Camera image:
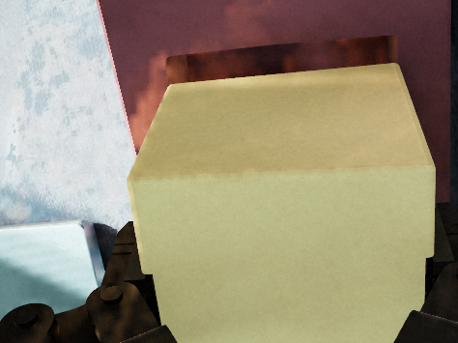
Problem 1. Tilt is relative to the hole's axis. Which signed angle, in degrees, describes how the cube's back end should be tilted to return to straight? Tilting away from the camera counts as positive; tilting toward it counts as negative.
+3.5°

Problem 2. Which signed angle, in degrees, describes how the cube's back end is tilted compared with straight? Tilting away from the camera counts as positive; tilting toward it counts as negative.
-3.5°

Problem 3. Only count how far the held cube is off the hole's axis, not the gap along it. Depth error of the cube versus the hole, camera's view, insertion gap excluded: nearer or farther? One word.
farther

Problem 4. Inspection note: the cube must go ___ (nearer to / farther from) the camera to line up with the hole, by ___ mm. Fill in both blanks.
Nearer to, 6.3 mm

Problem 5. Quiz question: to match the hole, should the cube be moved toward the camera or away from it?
Toward it
